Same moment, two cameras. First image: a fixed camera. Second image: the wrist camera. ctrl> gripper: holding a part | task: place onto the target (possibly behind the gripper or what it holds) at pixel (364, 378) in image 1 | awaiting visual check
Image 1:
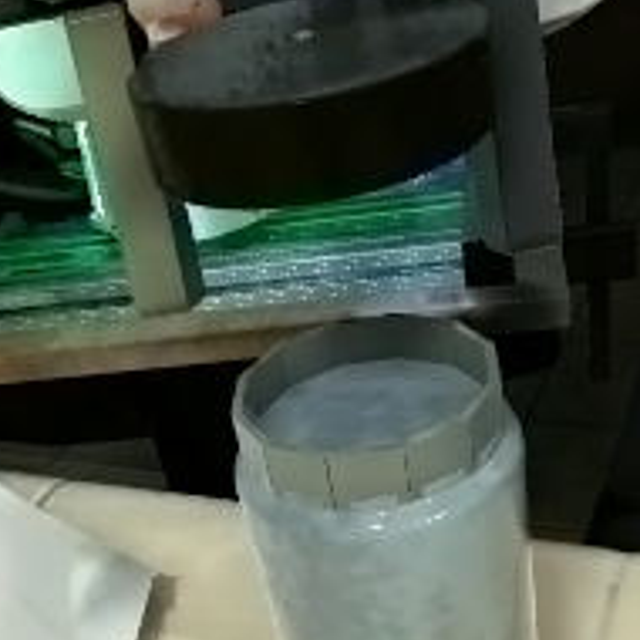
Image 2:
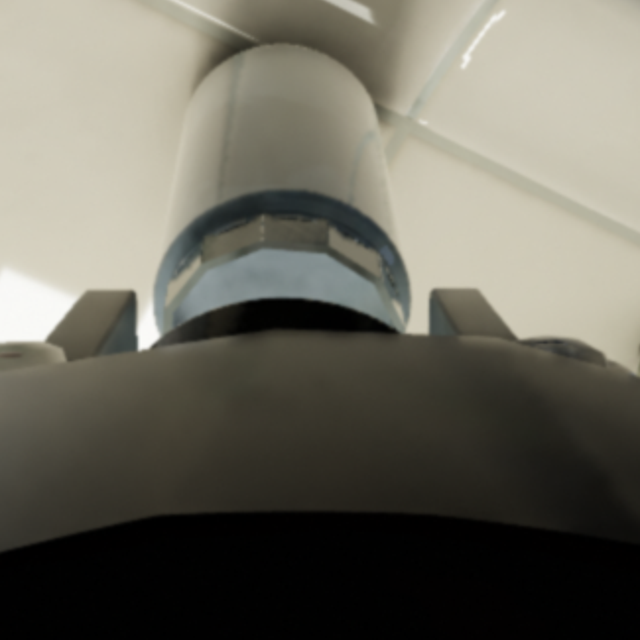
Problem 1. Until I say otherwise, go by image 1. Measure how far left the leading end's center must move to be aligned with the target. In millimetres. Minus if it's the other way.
-0.2
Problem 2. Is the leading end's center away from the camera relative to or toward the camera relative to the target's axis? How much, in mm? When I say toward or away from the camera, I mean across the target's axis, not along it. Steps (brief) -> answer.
Image 1: leading end at (322, 138), target at (364, 378)
Image 2: leading end at (283, 440), target at (283, 347)
Let g be the gap along the axis, d the offset away from image 1's camera, and s the offset to the right in image 1
s ≈ -0.2 mm
In image 1 it looks 30.7 mm out along the axis: 0.87 g + 0.5 d = 30.7
In image 2 it looks 11.9 mm out along the axis: 0.57 g - 0.82 d + 0.02 s = 11.9
Solving: g = 31.2 mm, d = 7.2 mm
So: Away, 7.2 mm
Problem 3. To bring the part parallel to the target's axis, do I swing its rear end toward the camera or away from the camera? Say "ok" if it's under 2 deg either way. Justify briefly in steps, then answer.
If it were straight, the part would be seen about 73° from end-on
It's seen about 72° from end-on
Its rear end leans 73 - 72 = 1° toward the camera, so its leading end points away from the camera
So: ok
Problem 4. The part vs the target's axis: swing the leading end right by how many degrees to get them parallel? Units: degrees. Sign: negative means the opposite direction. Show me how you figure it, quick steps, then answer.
Leading end at (322, 138)
10 mm back along its center line: (307, 56)
If it were straight, that would be at (308, 55)
The difference has a component of 0.9 px left
At about 8.25 px/mm, that's 0.9 / 8.25 = 0.1 mm
Its rear end leans asin(0.1 / 10) = 1° that way, so its leading end points right
So: -1
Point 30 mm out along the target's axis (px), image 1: (328, 167)
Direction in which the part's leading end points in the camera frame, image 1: [0.17, 0.77, 0.62]
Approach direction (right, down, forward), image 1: [0.16, 0.78, 0.61]
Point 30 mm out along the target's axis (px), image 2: (284, 476)
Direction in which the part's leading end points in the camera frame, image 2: [-0.04, -0.48, 0.88]
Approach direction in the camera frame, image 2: [-0.05, -0.47, 0.88]
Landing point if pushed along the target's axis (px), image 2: (282, 308)
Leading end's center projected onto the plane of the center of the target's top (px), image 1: (359, 354)
